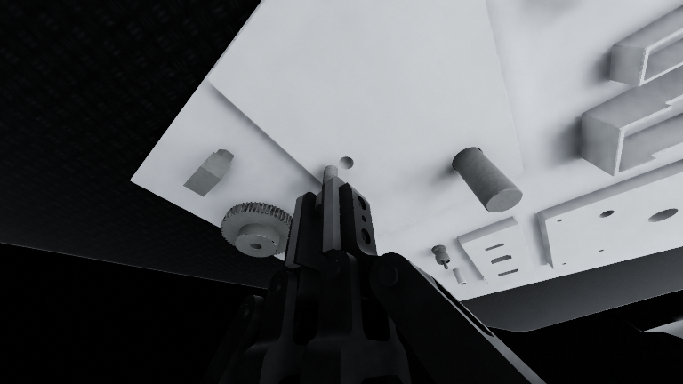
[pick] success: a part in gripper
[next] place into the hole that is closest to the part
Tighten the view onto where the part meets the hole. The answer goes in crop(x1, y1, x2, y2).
crop(290, 120, 390, 220)
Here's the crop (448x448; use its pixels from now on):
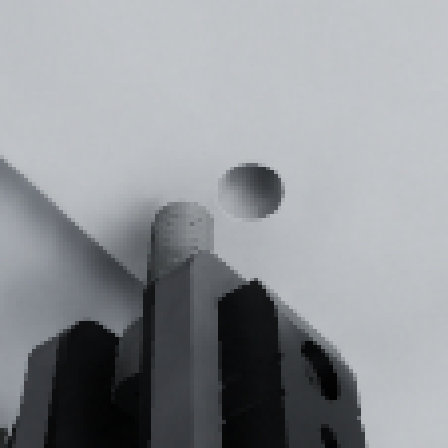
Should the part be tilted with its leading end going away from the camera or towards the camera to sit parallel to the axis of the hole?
Away
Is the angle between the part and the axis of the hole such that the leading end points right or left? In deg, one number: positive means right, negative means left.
2
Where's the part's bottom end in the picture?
x=183, y=223
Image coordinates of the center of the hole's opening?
x=249, y=193
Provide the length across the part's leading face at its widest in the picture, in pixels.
61 px
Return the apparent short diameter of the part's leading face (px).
43 px
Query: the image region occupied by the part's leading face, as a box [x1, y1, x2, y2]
[152, 200, 213, 244]
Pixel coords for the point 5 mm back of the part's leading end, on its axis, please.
x=180, y=251
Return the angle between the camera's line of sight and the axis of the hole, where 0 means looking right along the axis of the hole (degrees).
34°
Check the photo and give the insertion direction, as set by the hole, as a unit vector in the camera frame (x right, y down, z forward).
[-0.01, -0.66, 0.75]
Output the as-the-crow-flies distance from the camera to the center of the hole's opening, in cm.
12.2 cm
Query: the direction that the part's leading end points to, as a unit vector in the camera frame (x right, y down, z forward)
[0.03, -0.78, 0.63]
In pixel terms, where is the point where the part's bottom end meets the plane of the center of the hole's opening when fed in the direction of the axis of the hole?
x=184, y=199
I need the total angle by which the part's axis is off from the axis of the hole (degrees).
10°
